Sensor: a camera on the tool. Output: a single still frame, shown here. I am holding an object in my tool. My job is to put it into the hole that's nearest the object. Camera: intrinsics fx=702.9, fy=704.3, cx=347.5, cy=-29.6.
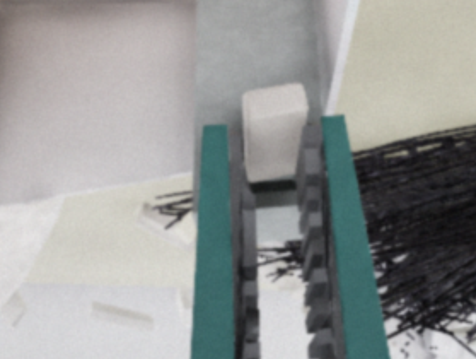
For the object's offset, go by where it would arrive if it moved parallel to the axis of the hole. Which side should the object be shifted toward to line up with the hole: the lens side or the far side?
the lens side
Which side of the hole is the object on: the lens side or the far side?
the far side
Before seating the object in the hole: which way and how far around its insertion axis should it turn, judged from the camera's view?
clockwise 9°
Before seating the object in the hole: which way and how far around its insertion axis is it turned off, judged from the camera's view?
counterclockwise 9°
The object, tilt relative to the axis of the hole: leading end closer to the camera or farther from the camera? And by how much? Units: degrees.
closer, 1°
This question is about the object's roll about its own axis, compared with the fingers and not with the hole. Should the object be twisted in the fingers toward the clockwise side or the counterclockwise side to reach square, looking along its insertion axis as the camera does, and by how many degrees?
the clockwise side, 7 degrees
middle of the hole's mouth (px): x=270, y=174
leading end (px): x=271, y=165
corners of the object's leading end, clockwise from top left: x=243, y=158, x=293, y=148, x=299, y=173, x=248, y=184
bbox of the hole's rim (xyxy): [241, 156, 301, 193]
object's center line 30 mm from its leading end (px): x=275, y=105
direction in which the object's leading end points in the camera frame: [-0.11, 0.57, 0.82]
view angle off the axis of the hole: 18°
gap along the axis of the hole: 1 mm
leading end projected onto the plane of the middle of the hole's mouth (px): x=271, y=167
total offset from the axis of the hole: 2 mm
